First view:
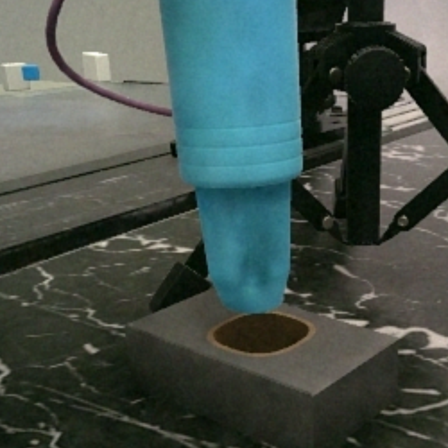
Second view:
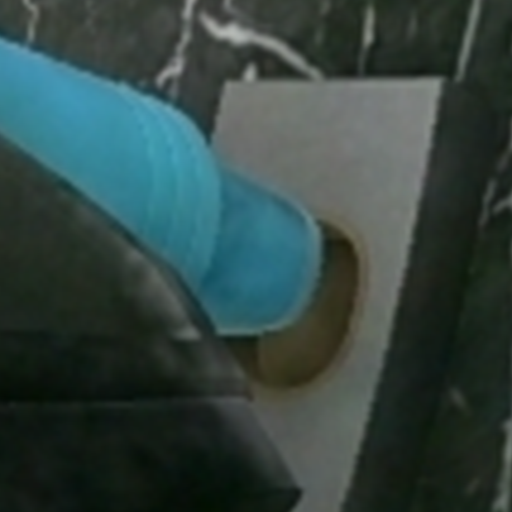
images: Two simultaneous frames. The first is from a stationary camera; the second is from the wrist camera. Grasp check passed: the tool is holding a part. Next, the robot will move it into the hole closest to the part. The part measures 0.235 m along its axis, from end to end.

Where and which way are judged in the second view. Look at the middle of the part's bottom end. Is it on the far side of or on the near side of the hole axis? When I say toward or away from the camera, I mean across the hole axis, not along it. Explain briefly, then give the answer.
The second view: leading end at (280, 270), hole at (278, 301)
The first view: leading end at (252, 304), hole at (261, 332)
Let g be the gap along the axis, d the offset away from the second view's camera, and s the offset downward in the second view
s ≈ -4.3 mm
In the second view it looks 1.5 mm out along the axis: 0.56 g + 0.83 d + 0.01 s = 1.5
In the first view it looks 7.7 mm out along the axis: 0.91 g + 0.26 d + 0.33 s = 7.7
Solving: g = 11.8 mm, d = -6.1 mm
So: near side

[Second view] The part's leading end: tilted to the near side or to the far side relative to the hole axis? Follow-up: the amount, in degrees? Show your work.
Leading end at (280, 270)
20 mm back along its center line: (196, 248)
If it were straight, that would be at (200, 240)
The difference has a component of 1.1 px to the far side
At about 5.93 px/mm, that's 1.1 / 5.93 = 0.2 mm
Its tail end leans asin(0.2 / 20) = 1° that way, so its leading end points to the near side
So: near side, 1°

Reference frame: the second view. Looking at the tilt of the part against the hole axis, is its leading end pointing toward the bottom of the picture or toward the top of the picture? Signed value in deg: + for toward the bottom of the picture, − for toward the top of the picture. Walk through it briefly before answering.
Leading end at (280, 270)
20 mm back along its center line: (196, 248)
If it were straight, that would be at (200, 240)
The difference has a component of 9.2 px toward the bottom of the picture
At about 7.88 px/mm, that's 9.2 / 7.88 = 1.2 mm
Its tail end leans asin(1.2 / 20) = 3° that way, so its leading end points toward the top of the picture
So: -3
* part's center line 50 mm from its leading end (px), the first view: (237, 119)
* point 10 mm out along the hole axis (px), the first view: (260, 300)
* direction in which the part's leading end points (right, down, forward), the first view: [0.04, 0.93, 0.37]
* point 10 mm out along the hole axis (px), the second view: (242, 289)
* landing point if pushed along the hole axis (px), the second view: (321, 285)
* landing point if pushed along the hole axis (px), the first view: (254, 342)
